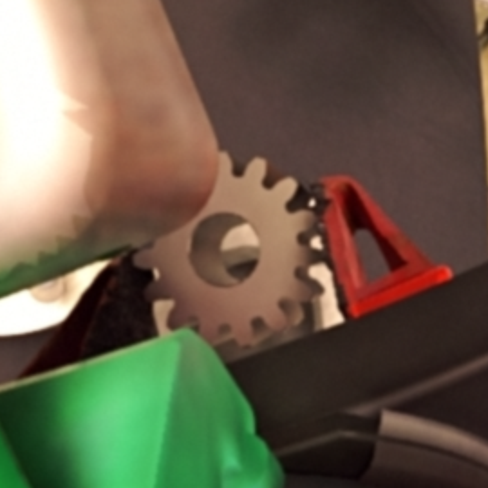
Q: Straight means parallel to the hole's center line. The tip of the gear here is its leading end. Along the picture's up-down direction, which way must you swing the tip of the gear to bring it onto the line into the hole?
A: Downward
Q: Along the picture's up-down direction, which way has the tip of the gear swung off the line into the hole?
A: Upward
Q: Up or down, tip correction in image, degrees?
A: Down 6°
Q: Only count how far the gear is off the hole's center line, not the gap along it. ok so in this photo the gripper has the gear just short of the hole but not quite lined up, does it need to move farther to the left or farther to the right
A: farther to the left
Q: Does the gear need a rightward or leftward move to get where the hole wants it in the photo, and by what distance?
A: Leftward, 12 mm
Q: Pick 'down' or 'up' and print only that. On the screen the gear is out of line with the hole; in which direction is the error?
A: up
